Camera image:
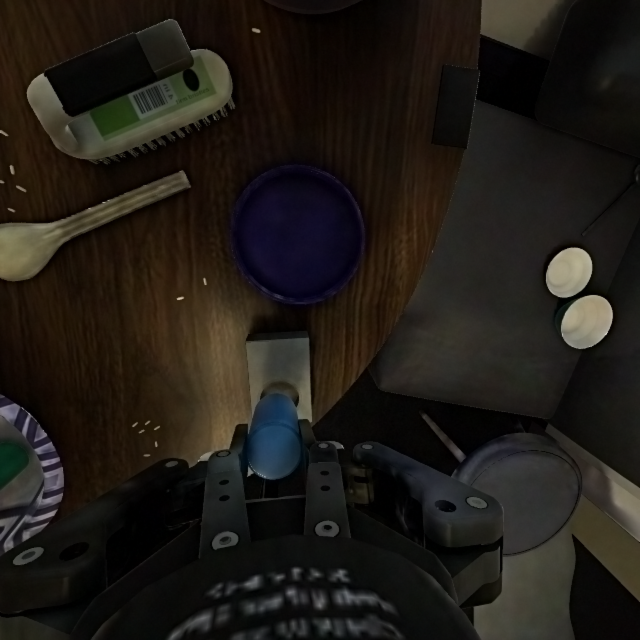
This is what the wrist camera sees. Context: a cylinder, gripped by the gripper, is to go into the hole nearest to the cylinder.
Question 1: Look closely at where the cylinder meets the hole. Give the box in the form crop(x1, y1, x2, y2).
crop(130, 330, 340, 540)
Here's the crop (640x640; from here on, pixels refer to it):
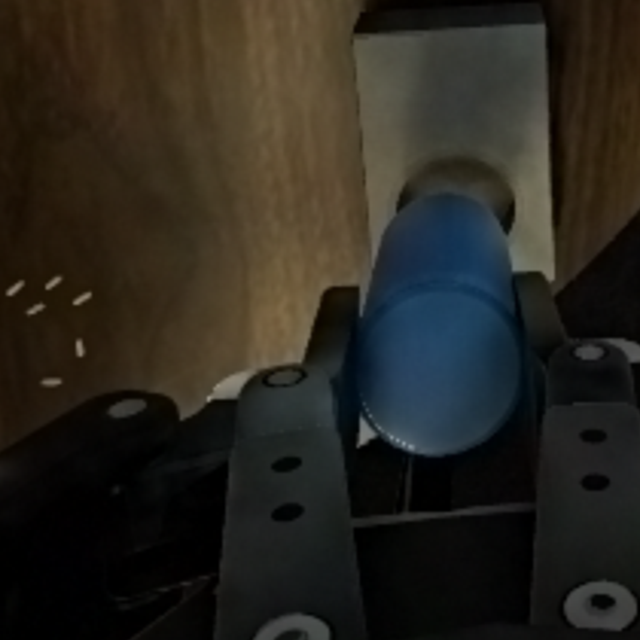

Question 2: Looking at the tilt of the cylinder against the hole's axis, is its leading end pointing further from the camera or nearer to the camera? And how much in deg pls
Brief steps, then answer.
Leading end at (443, 255)
50 mm back along its center line: (440, 346)
If it were straight, that would be at (436, 403)
The difference has a component of 53.6 px nearer to the camera
At about 4.98 px/mm, that's 53.6 / 4.98 = 10.8 mm
Its tail end leans asin(10.8 / 50) = 12° that way, so its leading end points further from the camera
Answer: 12° further
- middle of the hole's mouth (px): (456, 211)
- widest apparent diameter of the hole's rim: 119 px
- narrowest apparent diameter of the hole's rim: 107 px
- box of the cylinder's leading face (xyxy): [378, 191, 508, 319]
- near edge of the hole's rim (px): (458, 156)
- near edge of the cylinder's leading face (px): (445, 191)
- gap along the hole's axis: 25.7 mm
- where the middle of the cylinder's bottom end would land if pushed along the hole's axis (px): (446, 202)
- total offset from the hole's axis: 3.5 mm
